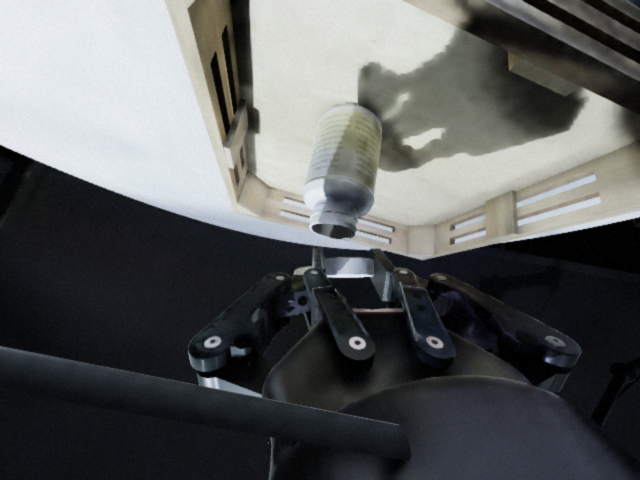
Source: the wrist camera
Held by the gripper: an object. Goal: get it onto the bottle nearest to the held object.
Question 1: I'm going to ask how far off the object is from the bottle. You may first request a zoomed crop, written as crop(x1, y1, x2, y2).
crop(300, 190, 460, 350)
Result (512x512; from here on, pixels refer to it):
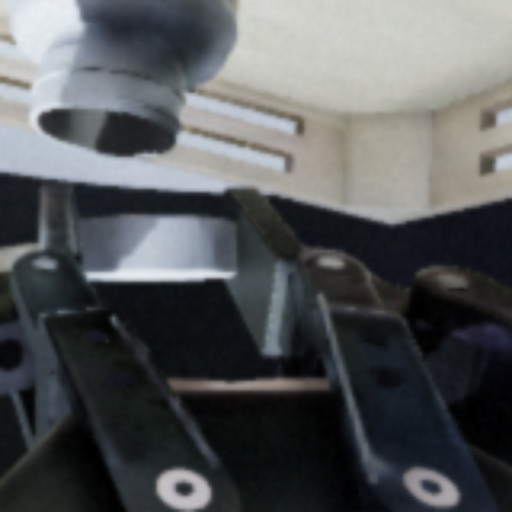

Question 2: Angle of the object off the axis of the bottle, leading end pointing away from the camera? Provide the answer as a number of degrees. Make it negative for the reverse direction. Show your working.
If it were straight, the object would be seen about 78° from end-on
It's seen about 83° from end-on
Its rear end leans 83 - 78 = 5° farther from the camera, so its leading end points closer to the camera
Answer: -5

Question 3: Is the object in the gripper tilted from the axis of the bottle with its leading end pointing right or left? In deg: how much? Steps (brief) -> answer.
Leading end at (148, 226)
10 mm back along its center line: (149, 270)
If it were straight, that would be at (141, 269)
The difference has a component of 7.7 px right
At about 4.45 px/mm, that's 7.7 / 4.45 = 1.7 mm
Its rear end leans asin(1.7 / 10) = 10° that way, so its leading end points left
Answer: left, 10 degrees
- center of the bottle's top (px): (101, 133)
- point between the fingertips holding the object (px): (145, 223)
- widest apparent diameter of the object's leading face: 176 px
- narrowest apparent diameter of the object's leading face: 20 px
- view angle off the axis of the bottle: 71 degrees
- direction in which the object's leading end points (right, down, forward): [0.00, -0.98, 0.20]
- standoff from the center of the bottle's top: 19.5 mm
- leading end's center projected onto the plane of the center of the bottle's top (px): (160, 146)
